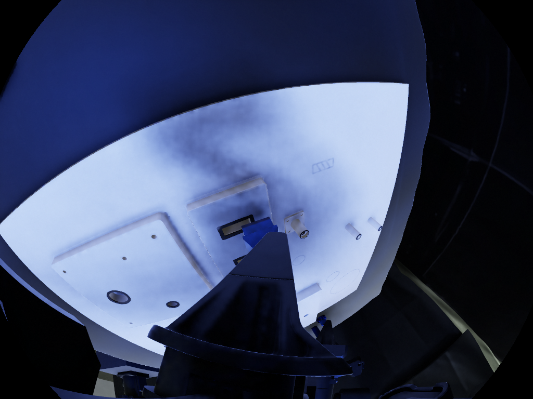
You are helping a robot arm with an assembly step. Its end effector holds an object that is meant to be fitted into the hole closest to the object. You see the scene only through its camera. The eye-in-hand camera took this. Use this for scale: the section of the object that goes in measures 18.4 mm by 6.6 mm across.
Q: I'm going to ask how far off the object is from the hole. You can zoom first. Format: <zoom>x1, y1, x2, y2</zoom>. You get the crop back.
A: <zoom>190, 170, 310, 290</zoom>
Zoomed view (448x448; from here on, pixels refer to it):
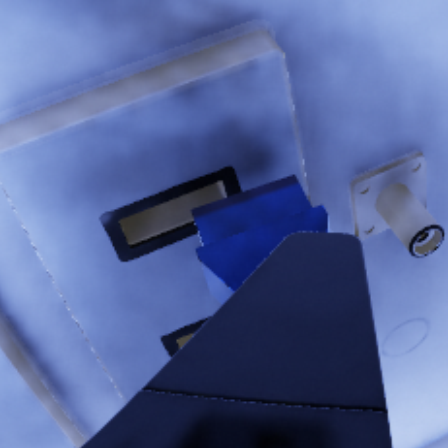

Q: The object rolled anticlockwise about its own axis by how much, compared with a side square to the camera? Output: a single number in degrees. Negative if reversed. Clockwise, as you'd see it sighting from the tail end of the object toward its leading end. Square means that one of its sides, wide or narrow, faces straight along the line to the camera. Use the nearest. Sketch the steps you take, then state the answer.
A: Across its leading end, its midline runs from (194, 222) to (297, 187)
Square to the camera, that would run from (196, 225) to (296, 183)
So it's rolled about 6° clockwise
=> -6

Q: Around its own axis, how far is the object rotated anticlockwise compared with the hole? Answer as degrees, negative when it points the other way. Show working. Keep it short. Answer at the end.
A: Across its leading end, its midline runs from (194, 222) to (297, 187)
Matched to the hole, that would run from (194, 222) to (297, 187)
So it's rolled about 0°
=> 0

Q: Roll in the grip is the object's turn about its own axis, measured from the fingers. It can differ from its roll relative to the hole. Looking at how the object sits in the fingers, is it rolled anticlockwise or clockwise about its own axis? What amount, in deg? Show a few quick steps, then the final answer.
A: Across its leading end, its midline runs from (194, 222) to (297, 187)
Square in the fingers, that would run from (194, 222) to (297, 187)
So it's rolled about 0°
=> 0°

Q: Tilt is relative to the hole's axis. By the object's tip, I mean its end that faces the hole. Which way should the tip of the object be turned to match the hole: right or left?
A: Left

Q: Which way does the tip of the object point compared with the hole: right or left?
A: Right
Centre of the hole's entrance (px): (175, 215)
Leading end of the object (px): (246, 204)
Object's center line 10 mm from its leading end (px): (264, 247)
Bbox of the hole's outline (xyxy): [117, 179, 231, 249]
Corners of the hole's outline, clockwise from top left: (117, 220), (223, 179), (231, 209), (130, 249)
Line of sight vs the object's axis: 48°
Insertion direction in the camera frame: [-0.39, -0.51, 0.77]
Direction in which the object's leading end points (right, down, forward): [-0.33, -0.60, 0.73]
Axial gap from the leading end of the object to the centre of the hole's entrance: 5.7 mm
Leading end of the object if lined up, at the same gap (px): (185, 235)
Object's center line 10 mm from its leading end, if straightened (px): (268, 242)
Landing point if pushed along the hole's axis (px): (234, 184)
